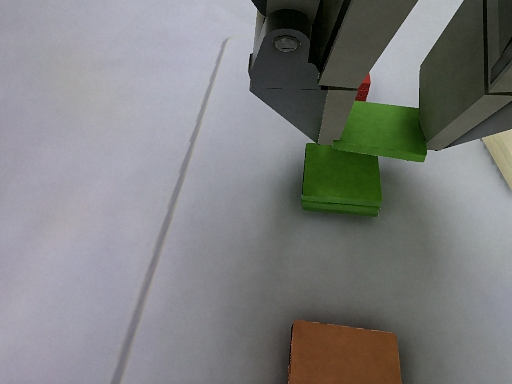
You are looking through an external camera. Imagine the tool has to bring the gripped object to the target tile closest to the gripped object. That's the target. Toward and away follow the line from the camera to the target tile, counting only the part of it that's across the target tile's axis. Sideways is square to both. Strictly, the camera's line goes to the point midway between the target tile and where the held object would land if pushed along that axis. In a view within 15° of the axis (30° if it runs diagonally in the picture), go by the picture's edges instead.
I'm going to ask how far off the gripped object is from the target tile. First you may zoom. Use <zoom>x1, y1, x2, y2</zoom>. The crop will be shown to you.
<zoom>270, 70, 480, 280</zoom>
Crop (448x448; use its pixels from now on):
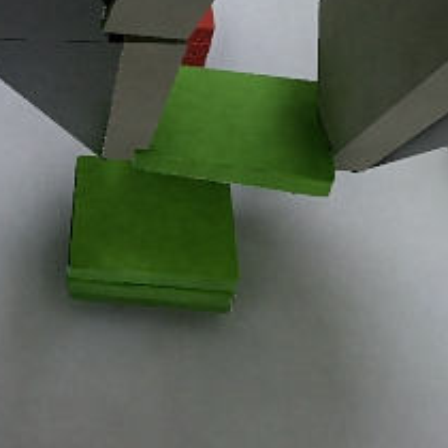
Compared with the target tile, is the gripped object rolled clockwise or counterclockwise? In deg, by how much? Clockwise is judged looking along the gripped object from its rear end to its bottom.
9° clockwise
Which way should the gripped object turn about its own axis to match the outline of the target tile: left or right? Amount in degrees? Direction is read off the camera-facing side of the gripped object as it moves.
9° right
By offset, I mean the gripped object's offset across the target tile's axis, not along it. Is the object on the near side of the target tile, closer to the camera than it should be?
No
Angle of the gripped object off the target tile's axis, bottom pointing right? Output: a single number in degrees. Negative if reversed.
2
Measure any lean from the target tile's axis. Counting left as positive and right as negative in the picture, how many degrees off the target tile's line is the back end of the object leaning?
2°
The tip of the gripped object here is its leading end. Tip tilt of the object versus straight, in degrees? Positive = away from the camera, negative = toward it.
-6°
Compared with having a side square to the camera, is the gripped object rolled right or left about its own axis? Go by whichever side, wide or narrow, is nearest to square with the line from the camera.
right
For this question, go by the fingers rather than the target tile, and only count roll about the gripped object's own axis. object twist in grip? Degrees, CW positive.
+10°
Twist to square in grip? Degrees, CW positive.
-10°
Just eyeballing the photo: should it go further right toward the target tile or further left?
It should go further left.
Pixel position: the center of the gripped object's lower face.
[233, 132]
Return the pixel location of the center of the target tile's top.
[152, 211]
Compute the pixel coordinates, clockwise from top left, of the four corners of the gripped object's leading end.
[157, 78], [325, 99], [329, 200], [131, 169]
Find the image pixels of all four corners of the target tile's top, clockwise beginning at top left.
[76, 153], [229, 162], [242, 281], [66, 266]
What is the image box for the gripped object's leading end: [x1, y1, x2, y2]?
[131, 78, 329, 200]
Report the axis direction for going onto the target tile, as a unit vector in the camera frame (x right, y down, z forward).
[0.05, 0.64, 0.77]
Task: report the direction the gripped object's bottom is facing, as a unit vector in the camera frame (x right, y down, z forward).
[0.04, 0.72, 0.69]
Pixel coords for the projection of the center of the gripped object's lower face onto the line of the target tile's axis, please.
[166, 142]
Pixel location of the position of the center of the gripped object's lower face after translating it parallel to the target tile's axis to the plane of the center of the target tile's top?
[212, 202]
